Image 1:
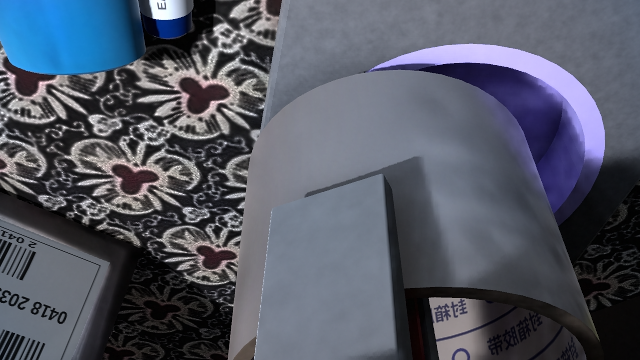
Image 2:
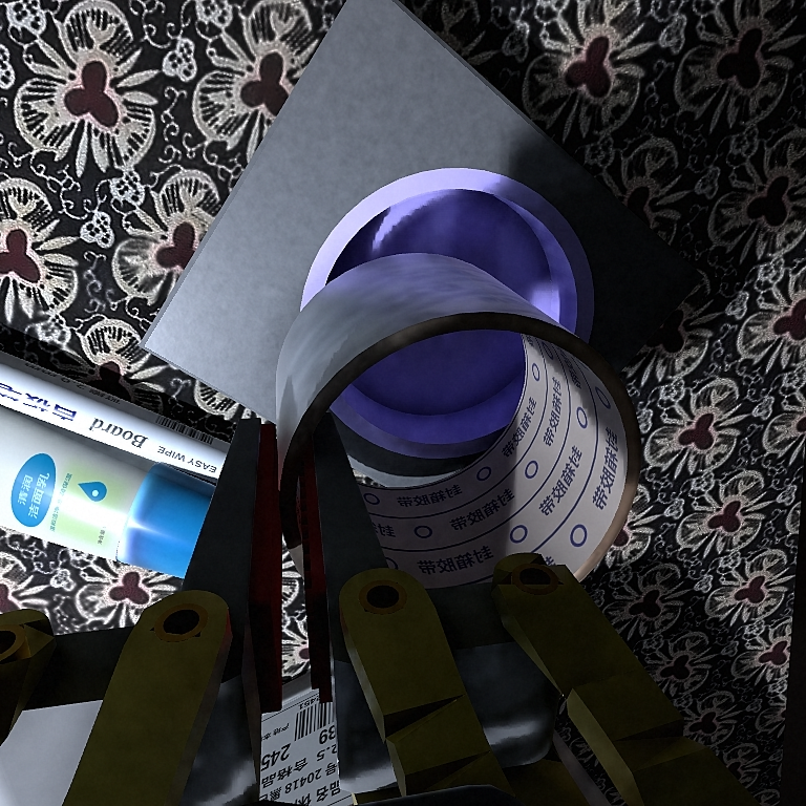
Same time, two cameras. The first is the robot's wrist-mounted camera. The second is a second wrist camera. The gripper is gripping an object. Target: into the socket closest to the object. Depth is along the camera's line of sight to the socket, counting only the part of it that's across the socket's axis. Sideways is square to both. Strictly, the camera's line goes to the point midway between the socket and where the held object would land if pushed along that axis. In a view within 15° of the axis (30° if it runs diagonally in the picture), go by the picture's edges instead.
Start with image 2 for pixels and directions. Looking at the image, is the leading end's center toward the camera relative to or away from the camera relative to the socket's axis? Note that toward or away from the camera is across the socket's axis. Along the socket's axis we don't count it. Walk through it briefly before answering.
Image 2: leading end at (410, 384), socket at (450, 327)
Image 1: leading end at (387, 180), socket at (447, 176)
Let g be the gap along the axis, d the offset away from image 2's camera, and s the offset to the right in image 2
s ≈ -18.6 mm
In image 2 it looks 7.2 mm out along the axis: 0.34 g + 0.93 d + 0.14 s = 7.2
In image 1 it looks -2.1 mm out along the axis: 0.7 g + 0.4 d + 0.59 s = -2.1
Solving: g = 8.4 mm, d = 7.5 mm
Final answer: away

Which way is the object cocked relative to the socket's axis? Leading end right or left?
left

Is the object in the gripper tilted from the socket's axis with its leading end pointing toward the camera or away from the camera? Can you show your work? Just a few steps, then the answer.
If it were straight, the object would be seen about 23° from end-on
It's seen about 26° from end-on
Its back end leans 26 - 23 = 3° away from the camera, so its leading end points toward the camera
Final answer: toward
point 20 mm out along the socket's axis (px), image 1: (457, 225)
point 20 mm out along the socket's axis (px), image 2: (464, 348)
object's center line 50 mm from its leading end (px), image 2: (453, 470)
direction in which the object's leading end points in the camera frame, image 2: [-0.19, -0.41, 0.89]
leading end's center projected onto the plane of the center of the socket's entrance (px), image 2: (406, 374)
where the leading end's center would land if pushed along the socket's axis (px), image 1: (385, 161)

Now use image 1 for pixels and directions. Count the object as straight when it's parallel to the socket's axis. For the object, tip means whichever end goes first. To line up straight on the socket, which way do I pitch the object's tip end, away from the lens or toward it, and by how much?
Away from the lens, 4°

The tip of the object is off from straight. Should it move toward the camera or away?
away
